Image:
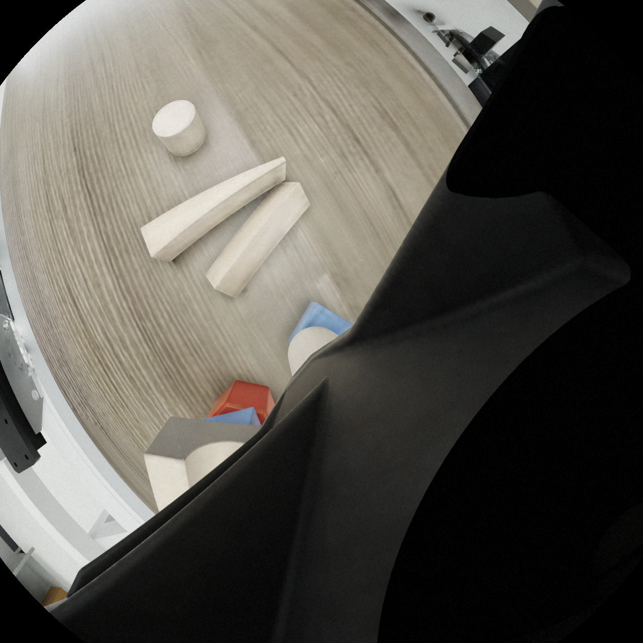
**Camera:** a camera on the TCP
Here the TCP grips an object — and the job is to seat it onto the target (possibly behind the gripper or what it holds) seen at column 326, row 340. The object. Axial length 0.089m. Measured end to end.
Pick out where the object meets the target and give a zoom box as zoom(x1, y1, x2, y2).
zoom(230, 250, 410, 430)
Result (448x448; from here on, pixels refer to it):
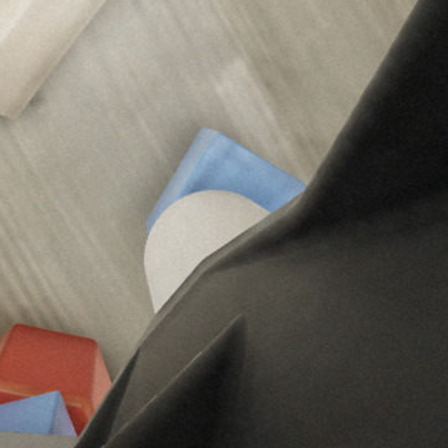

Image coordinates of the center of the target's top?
(241, 224)

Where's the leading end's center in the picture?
(213, 258)

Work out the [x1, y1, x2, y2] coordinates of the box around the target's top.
[147, 130, 332, 312]

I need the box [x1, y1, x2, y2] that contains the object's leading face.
[144, 189, 280, 324]

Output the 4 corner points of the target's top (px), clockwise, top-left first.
(217, 130), (332, 200), (263, 312), (147, 248)

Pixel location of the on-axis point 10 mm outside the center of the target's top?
(249, 233)

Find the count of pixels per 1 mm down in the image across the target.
4.6

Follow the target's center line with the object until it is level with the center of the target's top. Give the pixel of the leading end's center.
(212, 256)

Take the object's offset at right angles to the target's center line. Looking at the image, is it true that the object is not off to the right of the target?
Yes

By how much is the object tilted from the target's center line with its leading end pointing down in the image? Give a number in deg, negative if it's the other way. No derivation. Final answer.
+1

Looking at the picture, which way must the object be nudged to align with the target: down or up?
Up

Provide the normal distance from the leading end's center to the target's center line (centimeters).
0.93
